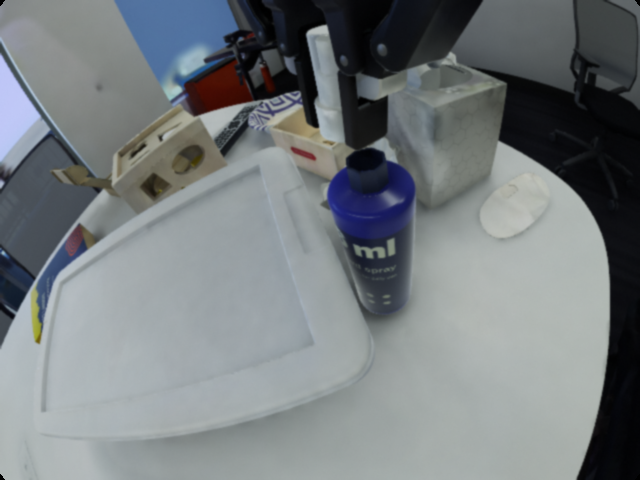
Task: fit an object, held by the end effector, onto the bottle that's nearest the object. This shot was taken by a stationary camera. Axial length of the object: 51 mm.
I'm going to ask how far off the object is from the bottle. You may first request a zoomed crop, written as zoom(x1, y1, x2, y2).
zoom(310, 90, 420, 200)
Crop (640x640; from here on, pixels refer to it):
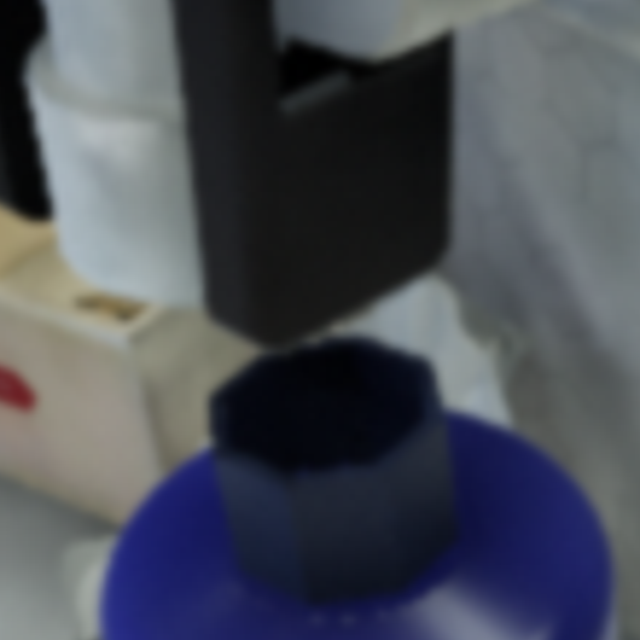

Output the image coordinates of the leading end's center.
(218, 215)

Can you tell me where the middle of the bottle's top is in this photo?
(324, 405)

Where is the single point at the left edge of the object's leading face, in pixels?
(58, 237)

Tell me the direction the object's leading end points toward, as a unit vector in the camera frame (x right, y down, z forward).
[0.17, 0.55, 0.81]

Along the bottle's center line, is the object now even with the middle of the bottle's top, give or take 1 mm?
no

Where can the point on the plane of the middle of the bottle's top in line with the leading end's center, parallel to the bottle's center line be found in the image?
(251, 364)

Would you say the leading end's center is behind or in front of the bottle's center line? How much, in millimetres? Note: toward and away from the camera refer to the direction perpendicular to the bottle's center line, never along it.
8 mm behind

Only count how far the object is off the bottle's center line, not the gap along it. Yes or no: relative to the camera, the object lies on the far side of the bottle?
Yes
